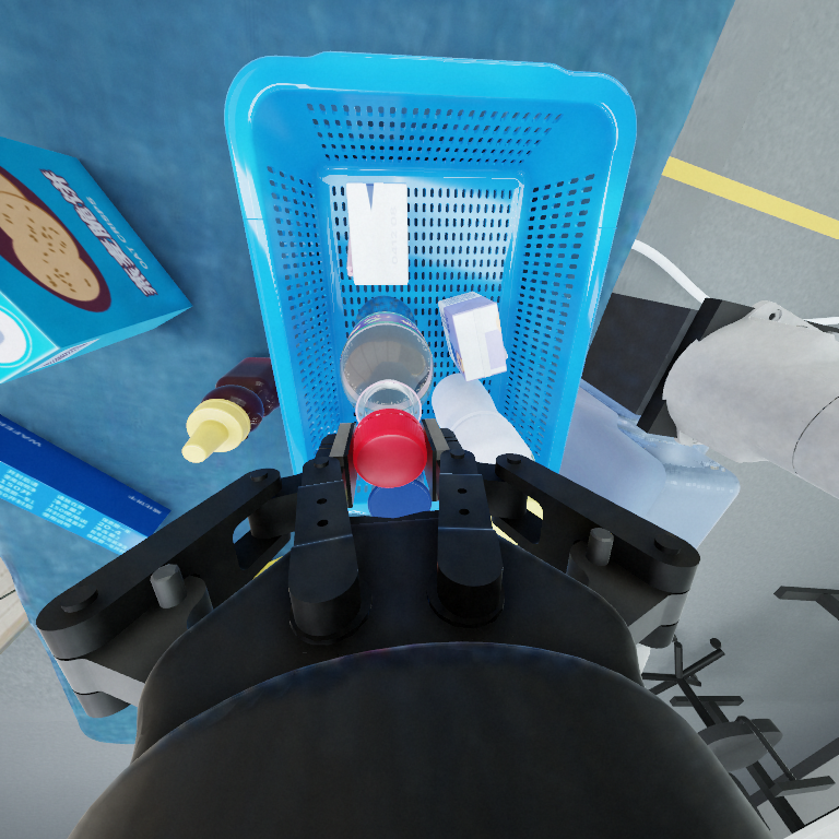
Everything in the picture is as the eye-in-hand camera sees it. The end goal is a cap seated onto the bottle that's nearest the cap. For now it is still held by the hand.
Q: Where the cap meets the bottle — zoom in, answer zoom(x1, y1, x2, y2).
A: zoom(330, 380, 440, 490)
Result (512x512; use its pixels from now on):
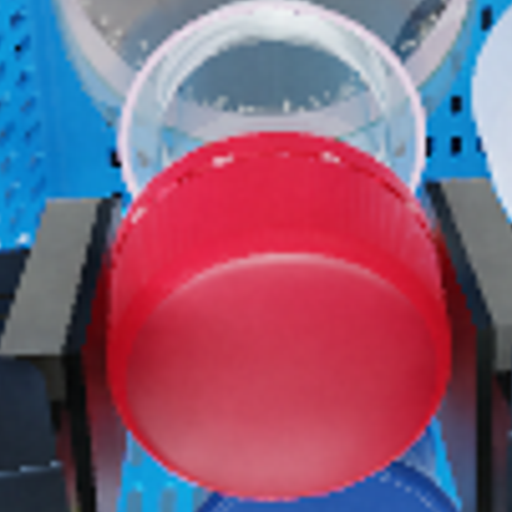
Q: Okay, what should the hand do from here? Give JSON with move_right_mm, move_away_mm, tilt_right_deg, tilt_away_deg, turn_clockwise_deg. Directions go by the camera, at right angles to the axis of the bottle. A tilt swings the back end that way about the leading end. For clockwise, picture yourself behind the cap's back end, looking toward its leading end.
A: {"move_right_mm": 0.4, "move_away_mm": -1.2, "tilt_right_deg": -1, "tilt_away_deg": -5, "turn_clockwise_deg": 0}
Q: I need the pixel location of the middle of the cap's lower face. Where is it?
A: [274, 269]
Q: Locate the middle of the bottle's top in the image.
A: [277, 219]
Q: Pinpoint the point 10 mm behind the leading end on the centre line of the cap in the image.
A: [279, 333]
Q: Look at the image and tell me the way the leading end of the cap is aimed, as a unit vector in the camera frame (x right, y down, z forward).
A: [-0.12, -0.53, 0.84]
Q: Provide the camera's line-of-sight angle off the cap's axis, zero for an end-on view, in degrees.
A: 35.0
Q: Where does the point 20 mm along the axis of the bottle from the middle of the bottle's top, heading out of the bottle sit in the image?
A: [281, 327]
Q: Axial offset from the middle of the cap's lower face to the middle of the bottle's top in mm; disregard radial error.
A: 8 mm
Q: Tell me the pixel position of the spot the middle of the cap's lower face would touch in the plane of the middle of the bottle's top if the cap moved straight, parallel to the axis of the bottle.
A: [273, 230]
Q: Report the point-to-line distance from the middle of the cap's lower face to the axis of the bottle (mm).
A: 1
